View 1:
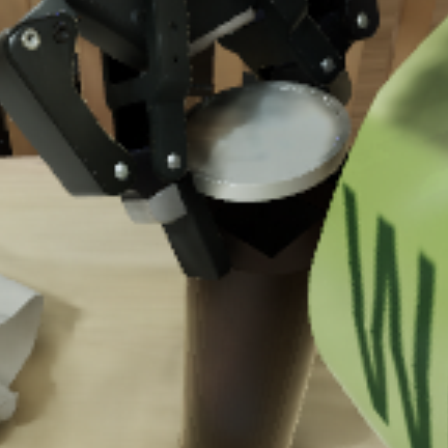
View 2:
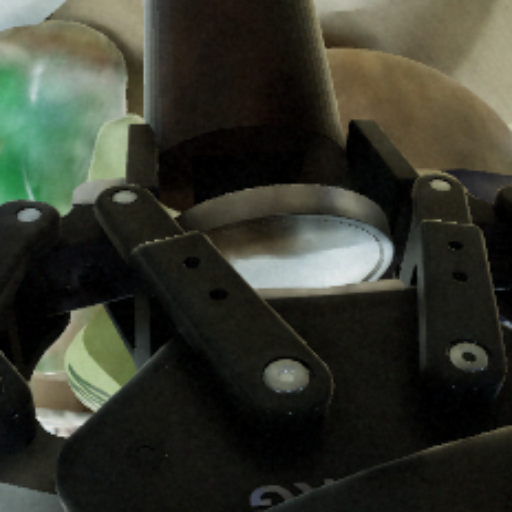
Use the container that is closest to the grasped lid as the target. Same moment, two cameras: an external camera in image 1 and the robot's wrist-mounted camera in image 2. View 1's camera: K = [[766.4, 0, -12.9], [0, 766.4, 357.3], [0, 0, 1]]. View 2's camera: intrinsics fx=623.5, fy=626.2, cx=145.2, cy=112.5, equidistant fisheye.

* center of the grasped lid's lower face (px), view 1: (256, 147)
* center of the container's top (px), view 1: (266, 216)
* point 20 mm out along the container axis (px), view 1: (272, 172)
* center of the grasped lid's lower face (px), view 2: (270, 248)
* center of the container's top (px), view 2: (246, 179)
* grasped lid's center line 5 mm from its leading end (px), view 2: (273, 267)
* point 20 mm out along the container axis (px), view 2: (253, 250)
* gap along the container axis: 23 mm
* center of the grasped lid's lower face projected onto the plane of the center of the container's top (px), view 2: (261, 161)
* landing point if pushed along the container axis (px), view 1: (250, 198)

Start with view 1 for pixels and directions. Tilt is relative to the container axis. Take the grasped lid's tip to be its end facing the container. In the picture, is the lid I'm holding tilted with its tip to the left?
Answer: No

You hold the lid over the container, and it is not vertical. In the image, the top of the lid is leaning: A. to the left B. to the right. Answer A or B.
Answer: A

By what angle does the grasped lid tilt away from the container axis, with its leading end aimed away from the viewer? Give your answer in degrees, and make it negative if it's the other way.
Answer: -4

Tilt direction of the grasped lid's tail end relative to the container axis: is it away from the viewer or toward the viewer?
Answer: away

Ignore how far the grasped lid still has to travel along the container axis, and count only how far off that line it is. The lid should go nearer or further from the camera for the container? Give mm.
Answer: Nearer, 8 mm.

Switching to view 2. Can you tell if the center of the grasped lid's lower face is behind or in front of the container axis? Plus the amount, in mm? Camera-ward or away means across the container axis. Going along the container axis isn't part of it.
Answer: in front, 9 mm

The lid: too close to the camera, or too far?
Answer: Too close

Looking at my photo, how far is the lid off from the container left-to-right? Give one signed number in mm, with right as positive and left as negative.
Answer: +4 mm

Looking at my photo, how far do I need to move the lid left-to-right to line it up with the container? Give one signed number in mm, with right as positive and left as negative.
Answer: -4 mm
